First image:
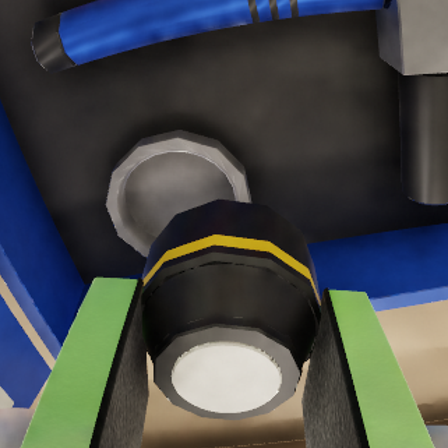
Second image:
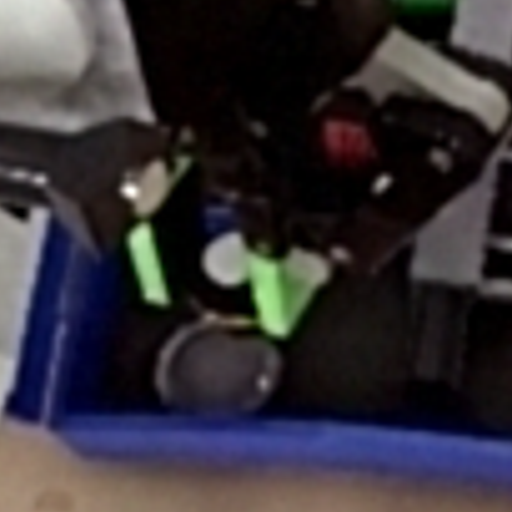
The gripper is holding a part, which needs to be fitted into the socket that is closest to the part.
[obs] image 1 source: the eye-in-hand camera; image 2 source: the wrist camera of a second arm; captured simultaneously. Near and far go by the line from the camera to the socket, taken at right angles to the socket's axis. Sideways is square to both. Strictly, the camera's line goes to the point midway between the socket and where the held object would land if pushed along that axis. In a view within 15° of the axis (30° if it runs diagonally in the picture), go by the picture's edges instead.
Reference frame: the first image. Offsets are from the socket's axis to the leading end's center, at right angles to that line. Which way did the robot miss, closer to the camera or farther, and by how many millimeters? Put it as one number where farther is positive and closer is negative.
-13 mm
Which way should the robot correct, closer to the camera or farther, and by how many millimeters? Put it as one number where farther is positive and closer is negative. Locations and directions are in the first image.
+13 mm
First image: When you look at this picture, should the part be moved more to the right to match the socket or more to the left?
left
